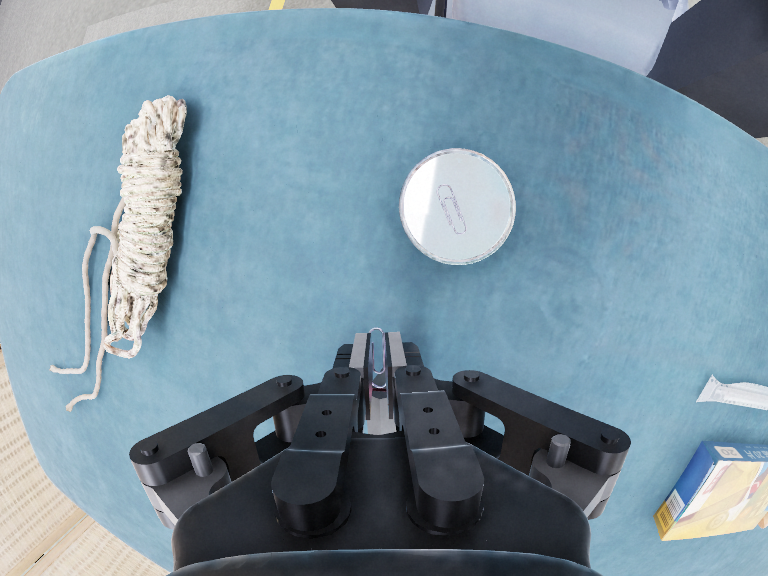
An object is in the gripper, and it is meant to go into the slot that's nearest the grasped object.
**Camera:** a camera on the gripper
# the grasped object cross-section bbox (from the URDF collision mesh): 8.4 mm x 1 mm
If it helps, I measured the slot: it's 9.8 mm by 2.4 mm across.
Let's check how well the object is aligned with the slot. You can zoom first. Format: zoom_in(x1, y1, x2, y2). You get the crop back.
zoom_in(340, 320, 440, 420)
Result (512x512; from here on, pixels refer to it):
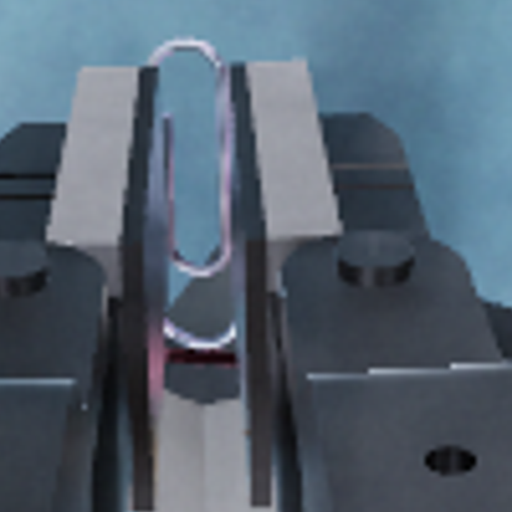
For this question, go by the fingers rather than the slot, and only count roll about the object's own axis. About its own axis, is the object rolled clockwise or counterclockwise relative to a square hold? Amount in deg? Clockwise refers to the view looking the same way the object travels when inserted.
Clockwise, 13 degrees
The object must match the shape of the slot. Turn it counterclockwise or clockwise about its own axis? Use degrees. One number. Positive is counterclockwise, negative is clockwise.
2
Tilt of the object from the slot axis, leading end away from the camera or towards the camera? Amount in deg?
Towards, 8 degrees
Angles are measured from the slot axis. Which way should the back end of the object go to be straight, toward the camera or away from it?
Toward the camera, by 8°.
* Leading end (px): (201, 348)
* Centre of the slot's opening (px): (220, 358)
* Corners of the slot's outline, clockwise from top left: (169, 348), (276, 354), (272, 367), (164, 361)
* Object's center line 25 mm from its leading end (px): (191, 79)
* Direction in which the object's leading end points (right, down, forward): [0.03, 1.00, 0.09]
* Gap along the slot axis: 0.12 cm
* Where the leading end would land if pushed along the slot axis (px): (202, 360)
